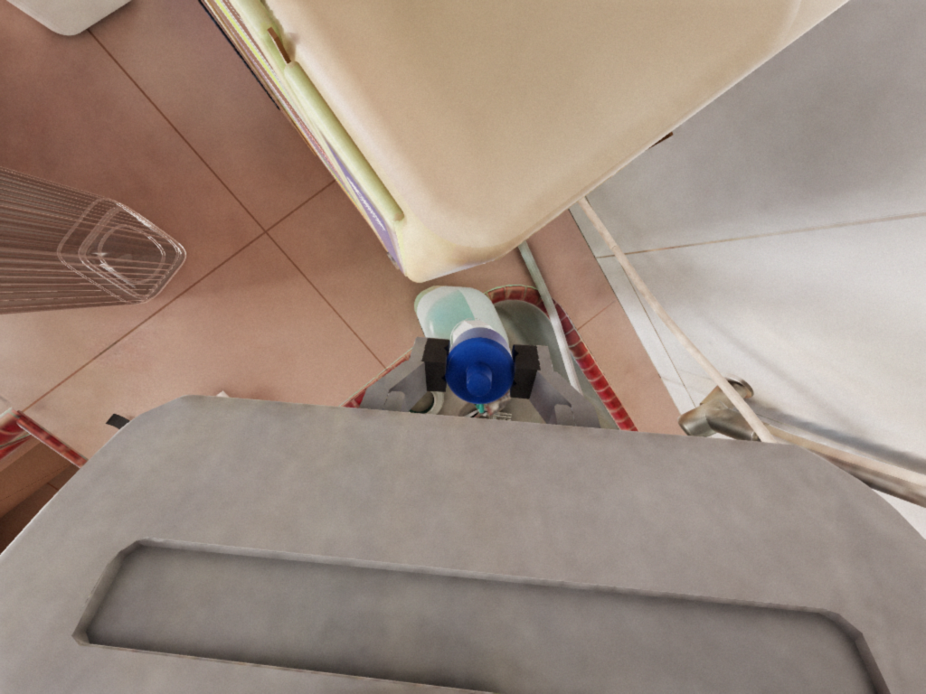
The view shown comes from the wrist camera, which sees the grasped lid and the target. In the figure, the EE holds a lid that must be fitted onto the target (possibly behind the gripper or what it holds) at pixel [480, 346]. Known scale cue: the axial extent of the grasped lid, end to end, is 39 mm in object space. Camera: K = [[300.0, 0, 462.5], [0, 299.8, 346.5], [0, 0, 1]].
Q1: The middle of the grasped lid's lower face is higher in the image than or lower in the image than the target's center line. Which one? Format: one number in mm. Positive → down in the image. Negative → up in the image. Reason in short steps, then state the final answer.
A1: Leading end at x=480, y=356, target at x=480, y=346
Gap along the axis ≈ 7.0 mm
Pushed straight on, it lands at x=476, y=353
Its miss has a component of 6.0 px down in the image
Scale that way ≈ 1.93 px/mm
Offset = 6.0 / 1.93 = 3.1 mm
Answer: 3.1
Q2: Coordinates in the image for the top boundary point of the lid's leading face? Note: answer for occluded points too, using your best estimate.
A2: x=480, y=326
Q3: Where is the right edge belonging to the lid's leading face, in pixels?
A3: x=510, y=357
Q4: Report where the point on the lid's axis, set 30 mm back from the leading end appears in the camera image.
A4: x=479, y=377
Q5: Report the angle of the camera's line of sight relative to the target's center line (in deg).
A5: 18°
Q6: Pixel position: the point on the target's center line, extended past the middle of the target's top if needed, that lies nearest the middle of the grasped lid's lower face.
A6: x=484, y=349
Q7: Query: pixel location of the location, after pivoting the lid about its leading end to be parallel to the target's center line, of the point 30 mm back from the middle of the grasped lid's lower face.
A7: x=499, y=374
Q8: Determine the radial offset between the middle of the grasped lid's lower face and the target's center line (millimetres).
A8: 3.7 mm
